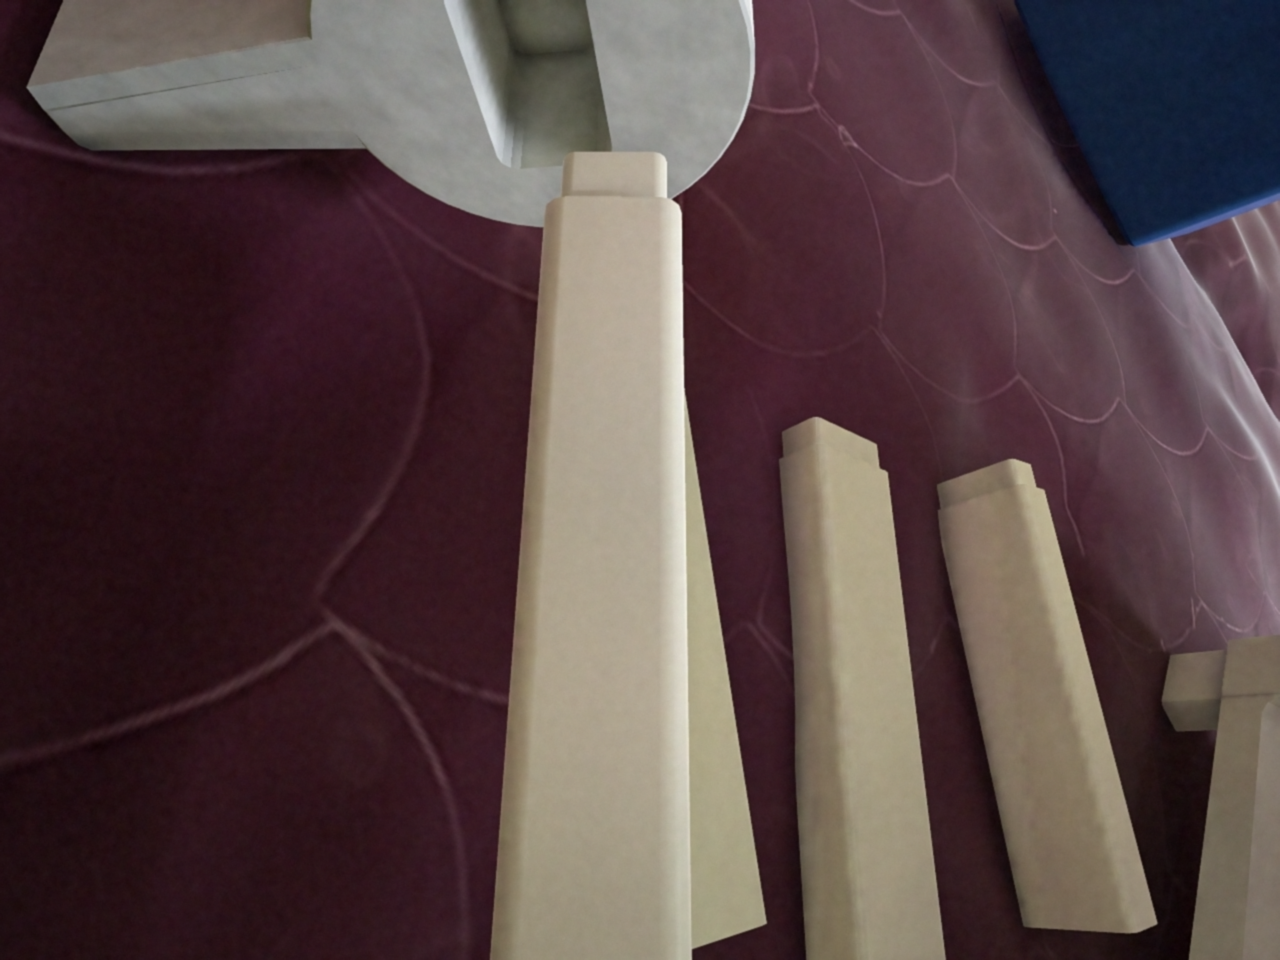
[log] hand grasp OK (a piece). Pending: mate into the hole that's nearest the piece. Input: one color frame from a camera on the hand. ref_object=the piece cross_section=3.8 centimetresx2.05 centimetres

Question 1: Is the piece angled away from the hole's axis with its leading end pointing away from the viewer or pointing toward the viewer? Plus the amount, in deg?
away, 1°

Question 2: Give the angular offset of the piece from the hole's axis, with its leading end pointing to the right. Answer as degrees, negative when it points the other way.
0

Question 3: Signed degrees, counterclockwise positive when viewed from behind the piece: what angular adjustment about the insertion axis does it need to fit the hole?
+6

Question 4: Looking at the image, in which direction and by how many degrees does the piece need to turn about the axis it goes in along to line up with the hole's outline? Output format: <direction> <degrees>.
counterclockwise 6

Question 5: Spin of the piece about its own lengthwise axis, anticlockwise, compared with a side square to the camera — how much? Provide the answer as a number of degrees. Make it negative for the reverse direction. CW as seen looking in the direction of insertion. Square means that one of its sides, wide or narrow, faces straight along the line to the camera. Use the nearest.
3

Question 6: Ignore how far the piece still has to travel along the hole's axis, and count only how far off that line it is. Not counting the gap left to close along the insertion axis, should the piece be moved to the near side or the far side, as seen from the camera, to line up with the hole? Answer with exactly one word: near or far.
near
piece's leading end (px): [617, 227]
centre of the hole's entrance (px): [535, 82]
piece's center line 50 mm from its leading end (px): [610, 492]
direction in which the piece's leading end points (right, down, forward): [0.01, -0.91, 0.42]
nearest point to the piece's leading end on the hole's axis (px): [525, 206]
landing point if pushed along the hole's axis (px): [621, 104]
